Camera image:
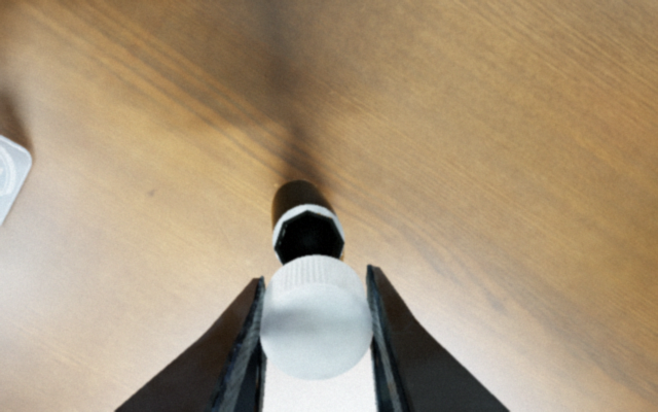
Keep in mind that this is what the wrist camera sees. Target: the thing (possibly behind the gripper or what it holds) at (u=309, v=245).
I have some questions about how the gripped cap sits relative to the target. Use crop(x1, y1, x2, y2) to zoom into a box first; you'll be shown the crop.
crop(170, 110, 460, 400)
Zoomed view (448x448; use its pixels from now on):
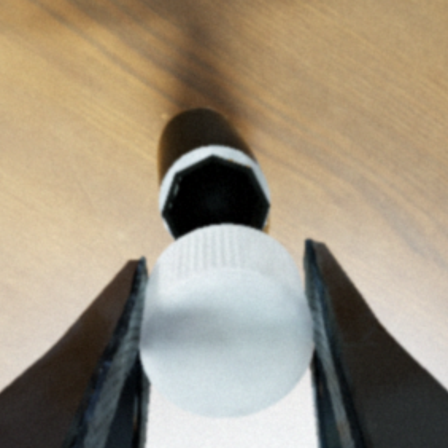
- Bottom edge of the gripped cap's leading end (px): [224, 361]

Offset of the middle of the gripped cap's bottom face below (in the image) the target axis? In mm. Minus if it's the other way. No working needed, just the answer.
+14.5

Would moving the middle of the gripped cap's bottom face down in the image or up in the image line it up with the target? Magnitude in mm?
14.5 mm up
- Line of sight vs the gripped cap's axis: 31.8°
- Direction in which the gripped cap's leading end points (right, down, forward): [-0.08, -0.27, 0.96]
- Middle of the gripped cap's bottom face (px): [224, 295]
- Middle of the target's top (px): [216, 209]
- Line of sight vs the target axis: 8.0°

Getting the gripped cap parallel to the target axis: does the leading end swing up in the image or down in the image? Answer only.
Down

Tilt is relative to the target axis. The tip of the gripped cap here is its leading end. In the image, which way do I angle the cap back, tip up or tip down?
Tip down
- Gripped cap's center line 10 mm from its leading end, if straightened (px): [226, 312]

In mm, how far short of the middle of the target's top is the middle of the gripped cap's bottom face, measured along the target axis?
Hard to tell from nearly end-on: about 13 to 26 mm. A look from the side would help.
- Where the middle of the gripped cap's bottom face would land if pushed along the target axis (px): [222, 271]
